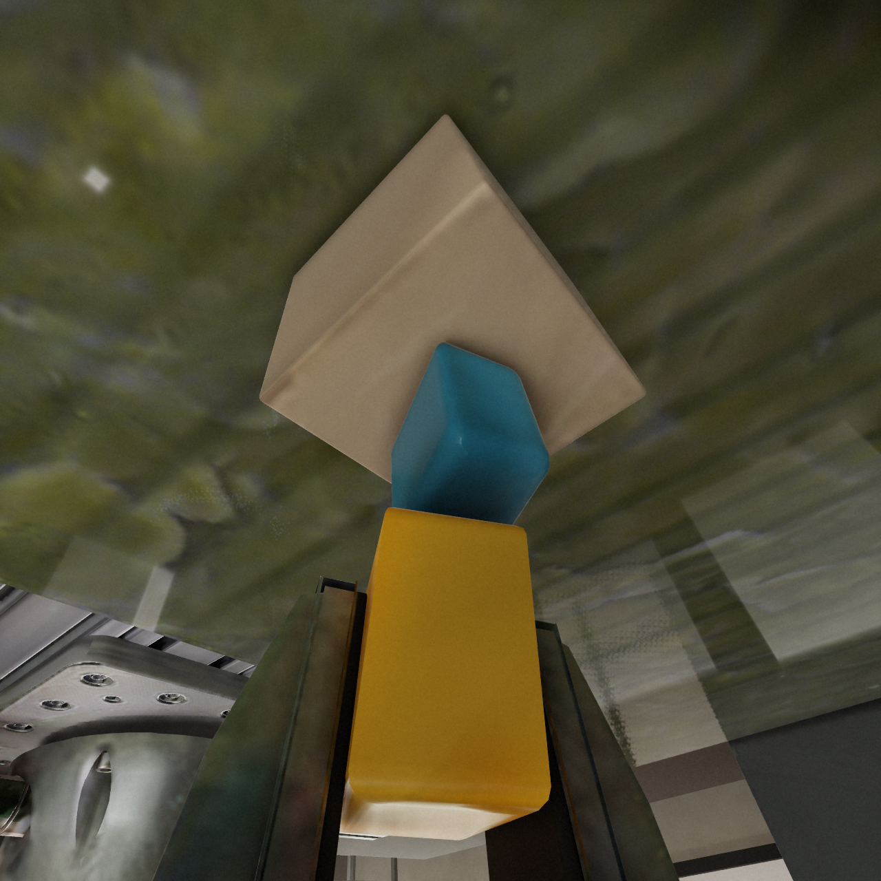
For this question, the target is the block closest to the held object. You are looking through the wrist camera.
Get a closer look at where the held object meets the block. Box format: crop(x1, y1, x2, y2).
crop(160, 270, 680, 790)
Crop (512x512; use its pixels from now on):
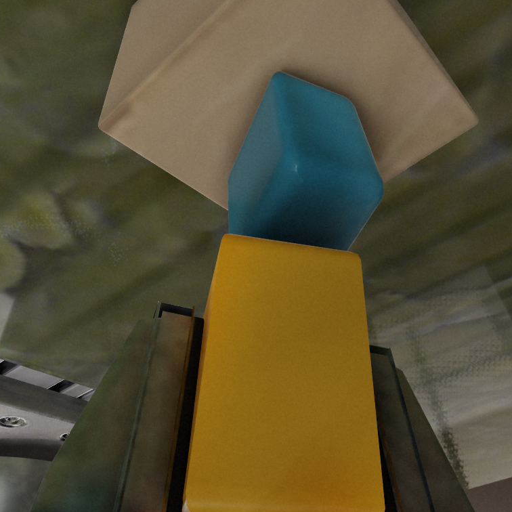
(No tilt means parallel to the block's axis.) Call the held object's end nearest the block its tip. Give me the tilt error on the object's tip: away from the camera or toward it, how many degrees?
Toward the camera, 3°
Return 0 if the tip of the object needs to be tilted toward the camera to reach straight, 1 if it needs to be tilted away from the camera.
1
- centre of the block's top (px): (310,236)
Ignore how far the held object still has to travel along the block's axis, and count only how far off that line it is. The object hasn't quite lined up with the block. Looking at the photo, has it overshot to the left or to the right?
It has overshot to the left.
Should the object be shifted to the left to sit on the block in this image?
No
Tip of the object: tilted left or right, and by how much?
Right by 8°
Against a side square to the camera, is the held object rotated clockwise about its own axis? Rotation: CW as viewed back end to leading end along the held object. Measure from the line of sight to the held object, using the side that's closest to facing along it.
yes
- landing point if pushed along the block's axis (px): (262,241)
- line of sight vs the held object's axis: 61°
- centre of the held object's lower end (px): (268,295)
